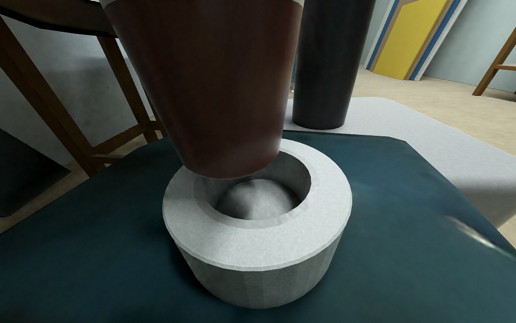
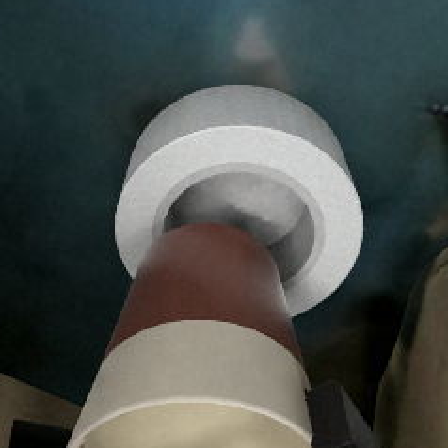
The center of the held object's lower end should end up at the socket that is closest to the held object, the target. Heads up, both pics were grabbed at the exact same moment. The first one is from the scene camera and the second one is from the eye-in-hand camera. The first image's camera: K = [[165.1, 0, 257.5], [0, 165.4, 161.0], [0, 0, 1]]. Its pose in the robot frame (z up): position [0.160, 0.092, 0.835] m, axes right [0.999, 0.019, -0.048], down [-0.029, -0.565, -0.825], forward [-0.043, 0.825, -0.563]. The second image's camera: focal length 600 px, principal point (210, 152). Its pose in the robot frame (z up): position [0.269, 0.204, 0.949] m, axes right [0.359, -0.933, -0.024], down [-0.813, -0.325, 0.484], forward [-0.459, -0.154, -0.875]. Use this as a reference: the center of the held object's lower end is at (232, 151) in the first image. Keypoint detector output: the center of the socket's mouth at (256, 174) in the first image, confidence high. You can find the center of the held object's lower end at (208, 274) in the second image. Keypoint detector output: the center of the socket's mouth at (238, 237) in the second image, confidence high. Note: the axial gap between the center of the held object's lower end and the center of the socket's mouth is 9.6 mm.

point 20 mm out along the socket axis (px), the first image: (253, 137)
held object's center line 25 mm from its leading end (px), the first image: (224, 98)
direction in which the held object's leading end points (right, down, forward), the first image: [0.04, 0.83, 0.56]
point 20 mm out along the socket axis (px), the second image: (239, 276)
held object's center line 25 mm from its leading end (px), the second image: (205, 329)
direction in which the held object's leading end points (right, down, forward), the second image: [0.03, -0.47, 0.88]
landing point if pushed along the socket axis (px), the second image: (208, 256)
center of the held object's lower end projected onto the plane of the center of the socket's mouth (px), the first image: (234, 167)
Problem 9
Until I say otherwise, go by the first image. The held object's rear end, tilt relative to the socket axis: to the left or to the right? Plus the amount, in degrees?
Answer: right, 1°
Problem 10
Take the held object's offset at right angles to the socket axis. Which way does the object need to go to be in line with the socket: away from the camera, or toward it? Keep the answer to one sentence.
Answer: It needs to go toward the camera.
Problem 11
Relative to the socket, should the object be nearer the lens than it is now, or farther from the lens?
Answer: Nearer
